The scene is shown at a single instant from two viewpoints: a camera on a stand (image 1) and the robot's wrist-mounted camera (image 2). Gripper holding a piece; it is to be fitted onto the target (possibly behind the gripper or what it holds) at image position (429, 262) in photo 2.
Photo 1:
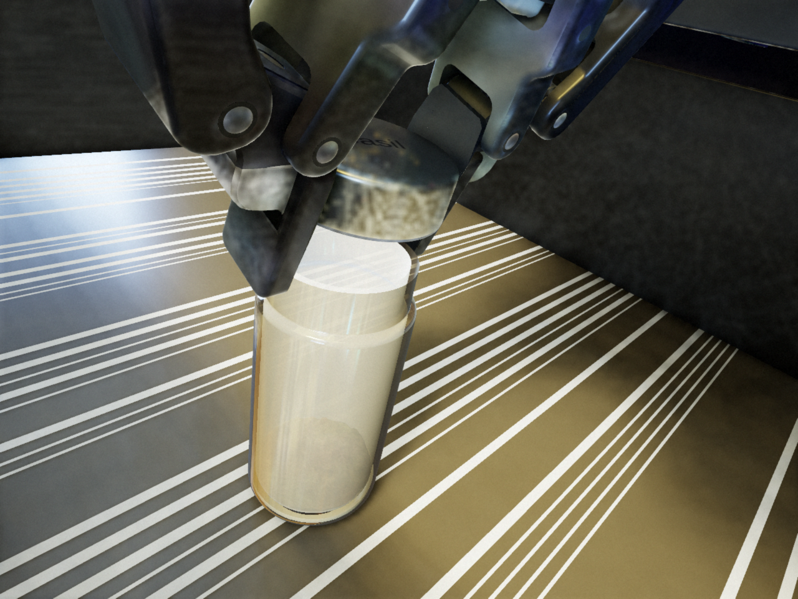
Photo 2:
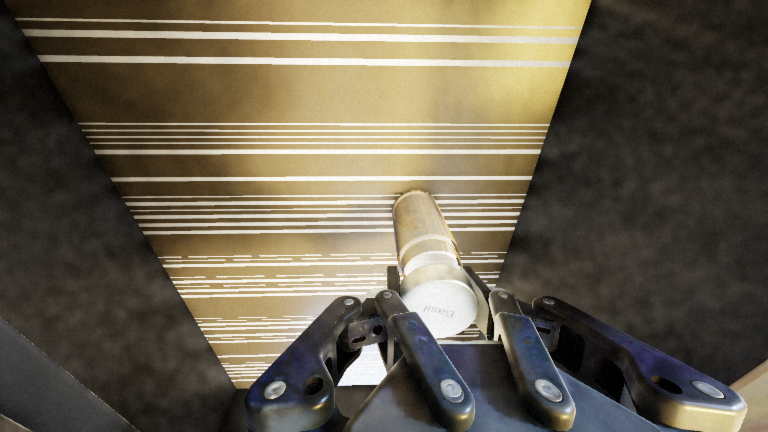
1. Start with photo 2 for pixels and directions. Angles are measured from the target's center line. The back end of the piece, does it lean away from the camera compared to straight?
No

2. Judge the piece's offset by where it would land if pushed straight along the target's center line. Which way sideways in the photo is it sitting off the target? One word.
left

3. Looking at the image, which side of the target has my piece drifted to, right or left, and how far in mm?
Left, 2.4 mm

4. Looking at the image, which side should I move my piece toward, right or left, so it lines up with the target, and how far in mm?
Right, 2.4 mm
